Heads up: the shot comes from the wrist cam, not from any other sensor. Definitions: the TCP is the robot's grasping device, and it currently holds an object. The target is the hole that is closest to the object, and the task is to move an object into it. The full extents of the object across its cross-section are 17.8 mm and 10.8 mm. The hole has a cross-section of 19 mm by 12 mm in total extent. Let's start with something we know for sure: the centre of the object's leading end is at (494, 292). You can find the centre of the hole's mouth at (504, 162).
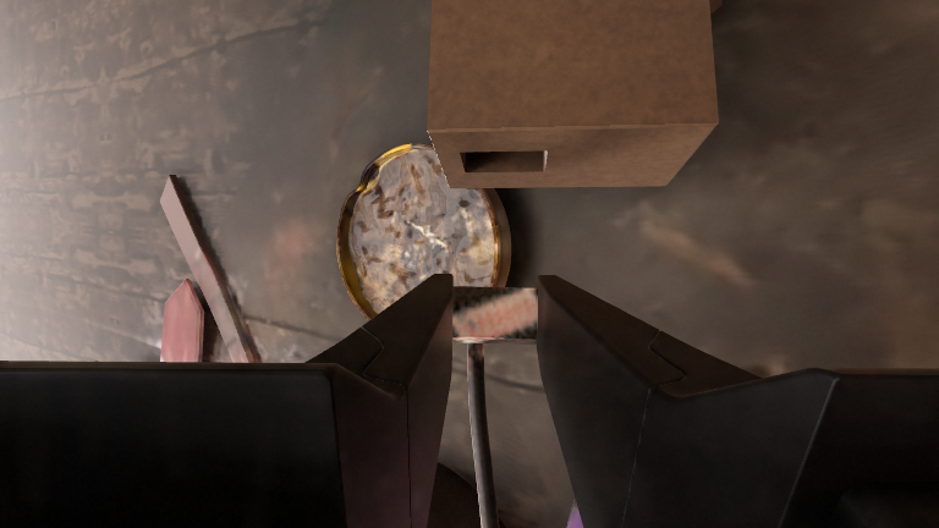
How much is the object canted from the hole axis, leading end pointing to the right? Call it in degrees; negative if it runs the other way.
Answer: 1
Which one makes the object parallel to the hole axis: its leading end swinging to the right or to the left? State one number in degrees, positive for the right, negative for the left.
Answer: -1
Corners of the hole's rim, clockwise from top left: (459, 152), (547, 150), (544, 171), (465, 172)
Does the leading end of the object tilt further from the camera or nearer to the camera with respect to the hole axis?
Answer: Further
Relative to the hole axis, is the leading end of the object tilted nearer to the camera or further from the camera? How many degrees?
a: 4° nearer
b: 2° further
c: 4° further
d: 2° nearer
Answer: c
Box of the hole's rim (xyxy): [459, 150, 547, 172]
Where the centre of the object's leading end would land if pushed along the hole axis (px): (496, 158)
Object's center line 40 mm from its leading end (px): (488, 497)
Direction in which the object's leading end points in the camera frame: [0.04, -0.97, 0.26]
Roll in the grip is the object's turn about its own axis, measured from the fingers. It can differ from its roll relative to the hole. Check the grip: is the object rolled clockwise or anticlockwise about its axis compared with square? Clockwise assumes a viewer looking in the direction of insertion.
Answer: Anticlockwise
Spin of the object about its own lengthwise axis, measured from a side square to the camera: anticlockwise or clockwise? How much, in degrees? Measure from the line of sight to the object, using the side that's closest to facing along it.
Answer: Anticlockwise, 3°
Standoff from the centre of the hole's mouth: 30.0 mm
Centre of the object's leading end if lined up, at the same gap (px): (502, 293)
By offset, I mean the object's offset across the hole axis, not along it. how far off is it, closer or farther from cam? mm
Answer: closer, 2.2 mm
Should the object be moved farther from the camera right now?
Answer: Yes
